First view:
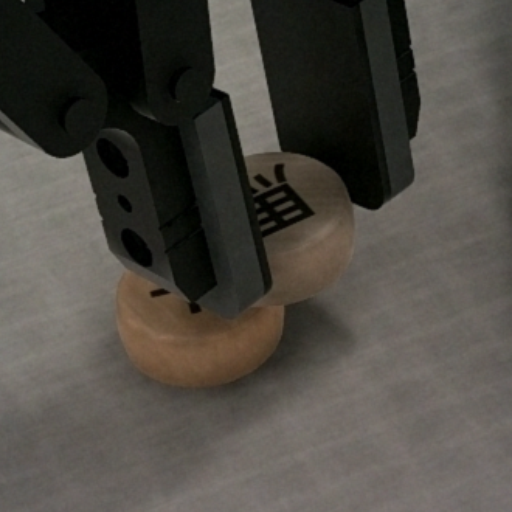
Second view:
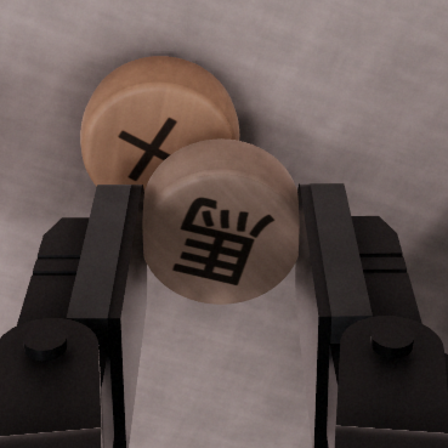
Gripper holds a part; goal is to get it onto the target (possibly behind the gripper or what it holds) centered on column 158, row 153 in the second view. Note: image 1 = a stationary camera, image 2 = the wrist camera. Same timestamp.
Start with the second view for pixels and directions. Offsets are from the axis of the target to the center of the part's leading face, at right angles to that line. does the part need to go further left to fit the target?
yes
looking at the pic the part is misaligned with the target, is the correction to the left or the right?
to the left
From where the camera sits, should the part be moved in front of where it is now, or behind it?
in front
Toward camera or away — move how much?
7.0 mm toward the camera.
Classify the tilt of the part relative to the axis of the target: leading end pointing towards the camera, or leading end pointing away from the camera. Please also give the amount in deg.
away, 0.9°
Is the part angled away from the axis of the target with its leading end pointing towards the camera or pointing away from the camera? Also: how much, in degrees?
away, 0.9°
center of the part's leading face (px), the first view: (273, 255)
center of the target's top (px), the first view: (195, 283)
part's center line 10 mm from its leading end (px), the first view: (265, 204)
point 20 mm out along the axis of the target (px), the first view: (178, 181)
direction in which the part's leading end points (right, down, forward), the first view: [0.11, 0.76, 0.64]
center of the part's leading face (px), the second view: (221, 203)
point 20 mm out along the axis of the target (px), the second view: (152, 227)
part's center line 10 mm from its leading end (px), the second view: (221, 240)
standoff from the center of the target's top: 3.0 mm
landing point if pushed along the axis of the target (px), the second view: (221, 192)
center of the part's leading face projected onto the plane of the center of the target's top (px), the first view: (276, 269)
